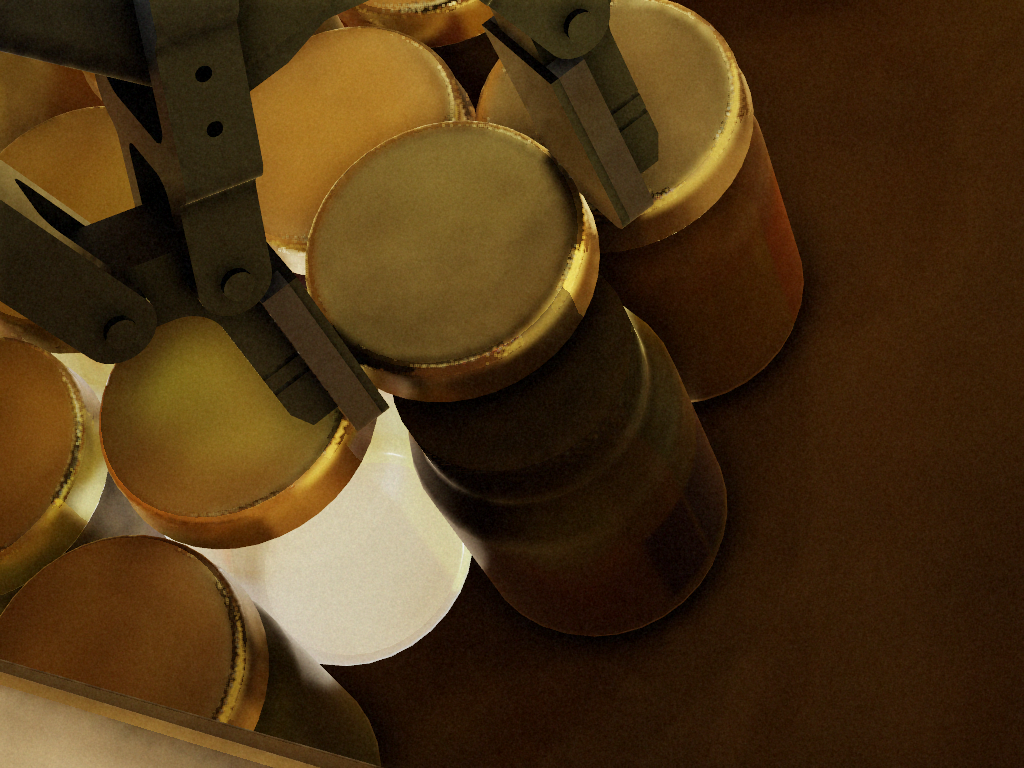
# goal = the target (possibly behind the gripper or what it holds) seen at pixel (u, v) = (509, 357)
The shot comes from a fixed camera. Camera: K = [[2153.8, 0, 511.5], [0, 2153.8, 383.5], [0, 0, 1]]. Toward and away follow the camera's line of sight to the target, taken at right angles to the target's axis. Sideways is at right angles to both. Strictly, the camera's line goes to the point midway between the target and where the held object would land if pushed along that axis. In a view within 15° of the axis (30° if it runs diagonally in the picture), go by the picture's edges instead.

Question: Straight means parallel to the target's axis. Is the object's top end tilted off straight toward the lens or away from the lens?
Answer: Toward the lens, 3.4 degrees.

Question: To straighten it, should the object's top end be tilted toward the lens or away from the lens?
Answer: Away from the lens, 3.4 degrees.

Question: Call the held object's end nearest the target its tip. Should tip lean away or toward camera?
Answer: toward

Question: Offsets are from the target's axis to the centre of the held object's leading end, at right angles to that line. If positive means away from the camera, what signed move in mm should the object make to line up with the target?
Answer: -17.4 mm

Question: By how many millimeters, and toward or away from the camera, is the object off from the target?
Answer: 17.4 mm away from the camera.

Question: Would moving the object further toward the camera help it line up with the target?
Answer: Yes
